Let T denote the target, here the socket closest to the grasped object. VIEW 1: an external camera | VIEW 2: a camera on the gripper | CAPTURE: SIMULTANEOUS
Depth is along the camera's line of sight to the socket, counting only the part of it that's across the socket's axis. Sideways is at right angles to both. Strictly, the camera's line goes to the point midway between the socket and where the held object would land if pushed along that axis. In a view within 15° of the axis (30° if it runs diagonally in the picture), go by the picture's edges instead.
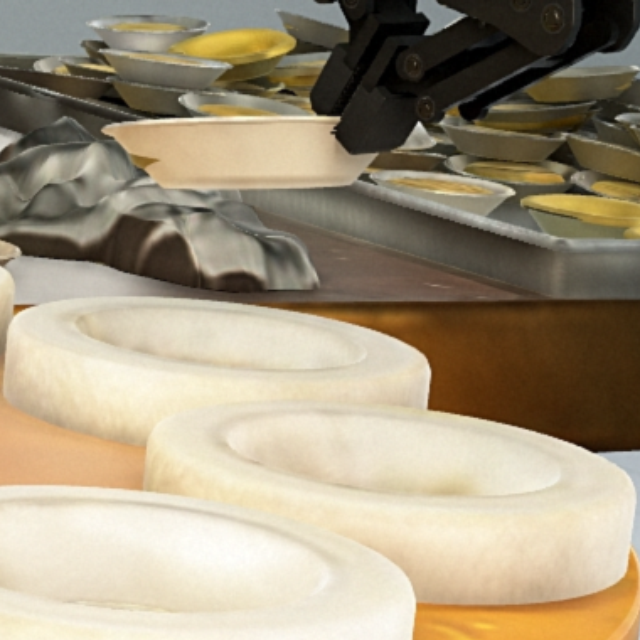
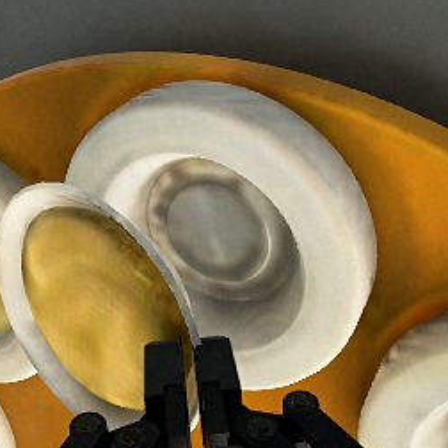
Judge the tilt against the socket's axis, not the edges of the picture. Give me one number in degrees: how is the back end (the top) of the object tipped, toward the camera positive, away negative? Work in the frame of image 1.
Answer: -9°
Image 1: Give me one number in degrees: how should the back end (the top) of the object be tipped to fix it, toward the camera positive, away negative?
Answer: +9°
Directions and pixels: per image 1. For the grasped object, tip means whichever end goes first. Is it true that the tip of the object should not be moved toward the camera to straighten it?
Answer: Yes
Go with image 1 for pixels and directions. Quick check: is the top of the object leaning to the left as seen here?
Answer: Yes.
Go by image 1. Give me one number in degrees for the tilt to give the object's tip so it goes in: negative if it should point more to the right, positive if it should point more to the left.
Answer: +7°
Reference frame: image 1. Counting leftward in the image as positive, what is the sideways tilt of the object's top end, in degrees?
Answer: 7°
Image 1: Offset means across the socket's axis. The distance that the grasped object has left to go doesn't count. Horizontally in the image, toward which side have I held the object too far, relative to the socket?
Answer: The right.
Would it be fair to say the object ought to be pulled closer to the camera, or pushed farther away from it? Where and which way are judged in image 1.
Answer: pulled
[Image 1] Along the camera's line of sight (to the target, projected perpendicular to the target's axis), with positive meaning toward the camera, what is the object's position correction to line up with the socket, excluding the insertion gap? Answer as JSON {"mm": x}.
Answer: {"mm": 8.2}
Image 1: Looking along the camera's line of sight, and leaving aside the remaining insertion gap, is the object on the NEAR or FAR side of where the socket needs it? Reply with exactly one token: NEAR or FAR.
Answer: FAR
